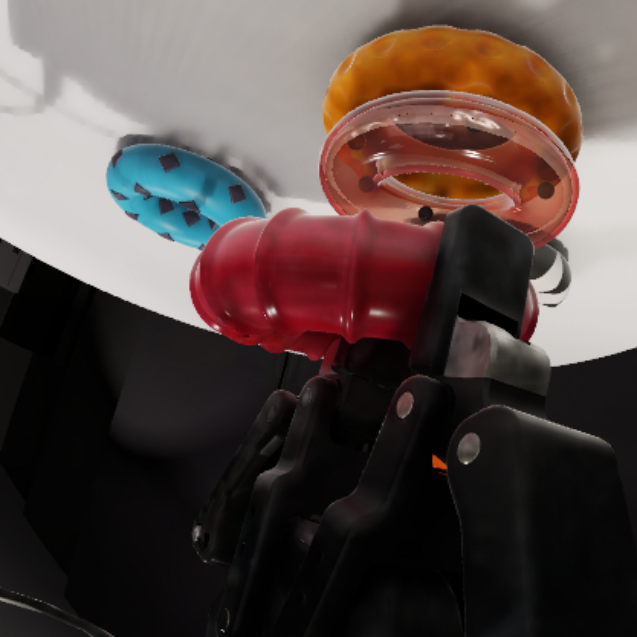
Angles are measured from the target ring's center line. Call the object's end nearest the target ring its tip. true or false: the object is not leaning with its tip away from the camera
true
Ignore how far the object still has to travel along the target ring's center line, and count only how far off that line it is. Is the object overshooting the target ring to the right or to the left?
left
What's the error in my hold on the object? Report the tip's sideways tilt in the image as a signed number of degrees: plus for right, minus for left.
-6°
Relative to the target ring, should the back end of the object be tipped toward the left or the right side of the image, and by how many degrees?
Toward the left side, 6 degrees
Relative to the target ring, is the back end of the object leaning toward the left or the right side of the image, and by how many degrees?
Toward the right side, 6 degrees
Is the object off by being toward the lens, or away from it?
Toward the lens, 2.7 mm.
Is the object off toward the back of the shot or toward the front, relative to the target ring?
Toward the front
